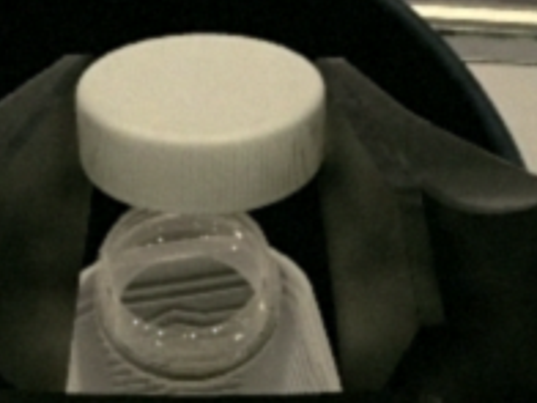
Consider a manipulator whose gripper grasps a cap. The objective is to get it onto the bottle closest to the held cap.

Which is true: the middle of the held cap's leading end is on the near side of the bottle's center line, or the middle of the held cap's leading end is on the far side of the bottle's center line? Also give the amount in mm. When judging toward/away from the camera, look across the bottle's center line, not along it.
1.9 mm to the near side
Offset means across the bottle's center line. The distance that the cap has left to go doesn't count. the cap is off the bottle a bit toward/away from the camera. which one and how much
toward, 1.9 mm
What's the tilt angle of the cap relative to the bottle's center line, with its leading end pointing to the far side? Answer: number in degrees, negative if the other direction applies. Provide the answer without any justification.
-23
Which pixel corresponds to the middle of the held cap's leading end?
[201, 147]
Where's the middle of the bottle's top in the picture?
[184, 260]
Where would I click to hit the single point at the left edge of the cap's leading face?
[80, 150]
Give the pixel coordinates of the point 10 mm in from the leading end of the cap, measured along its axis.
[200, 93]
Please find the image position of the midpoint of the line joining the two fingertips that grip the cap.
[201, 47]
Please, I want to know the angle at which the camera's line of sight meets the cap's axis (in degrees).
60
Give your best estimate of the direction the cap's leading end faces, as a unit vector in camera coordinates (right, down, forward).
[0.01, 0.93, 0.36]
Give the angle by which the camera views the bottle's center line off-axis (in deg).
30
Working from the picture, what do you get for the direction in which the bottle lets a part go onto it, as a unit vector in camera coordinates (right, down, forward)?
[0.00, 0.72, 0.69]
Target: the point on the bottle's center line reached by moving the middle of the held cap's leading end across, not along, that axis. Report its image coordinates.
[177, 139]
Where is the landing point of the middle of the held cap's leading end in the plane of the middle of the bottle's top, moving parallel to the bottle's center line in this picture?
[204, 267]
